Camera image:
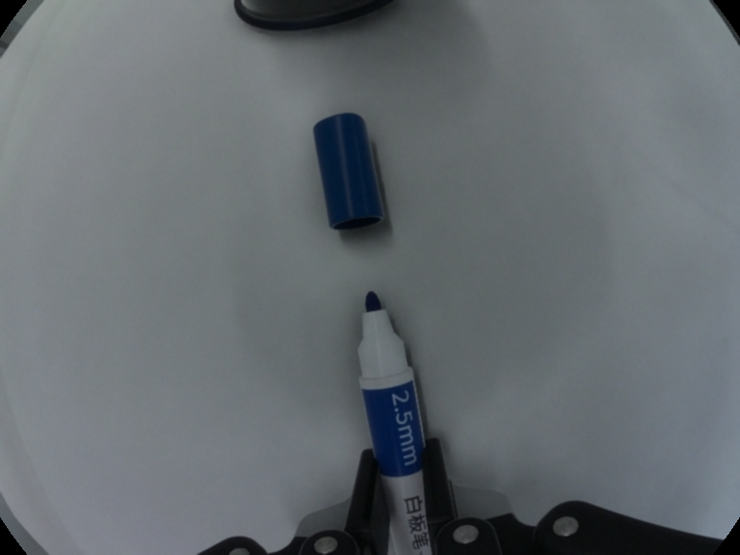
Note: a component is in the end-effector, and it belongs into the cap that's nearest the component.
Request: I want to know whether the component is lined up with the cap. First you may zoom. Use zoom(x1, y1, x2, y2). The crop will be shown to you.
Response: zoom(260, 180, 480, 400)
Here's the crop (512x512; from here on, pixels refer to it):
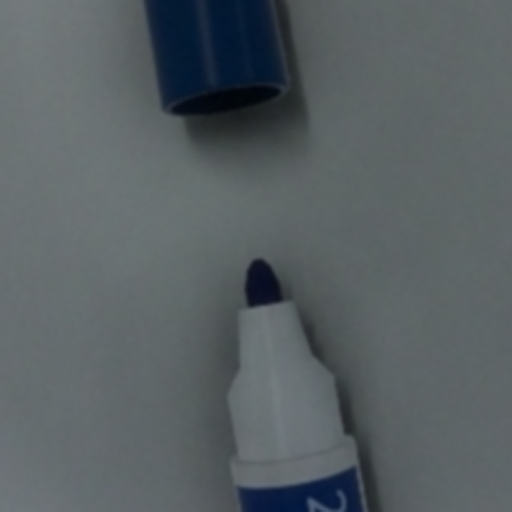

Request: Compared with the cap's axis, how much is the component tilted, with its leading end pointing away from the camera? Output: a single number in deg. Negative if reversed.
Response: +7

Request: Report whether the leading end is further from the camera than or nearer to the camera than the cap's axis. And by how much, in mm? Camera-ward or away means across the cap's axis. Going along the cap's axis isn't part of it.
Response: further, 1.9 mm

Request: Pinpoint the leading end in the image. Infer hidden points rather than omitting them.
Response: (257, 258)

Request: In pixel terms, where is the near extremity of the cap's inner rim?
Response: (224, 89)

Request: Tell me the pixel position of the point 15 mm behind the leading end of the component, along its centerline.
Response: (278, 377)

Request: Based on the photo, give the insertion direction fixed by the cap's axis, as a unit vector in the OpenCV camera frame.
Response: [-0.18, -0.98, 0.02]

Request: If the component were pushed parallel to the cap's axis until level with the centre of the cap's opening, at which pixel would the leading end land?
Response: (228, 103)

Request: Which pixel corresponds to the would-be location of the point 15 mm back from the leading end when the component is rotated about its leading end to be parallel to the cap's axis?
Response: (278, 375)

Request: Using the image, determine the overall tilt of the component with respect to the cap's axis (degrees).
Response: 7°
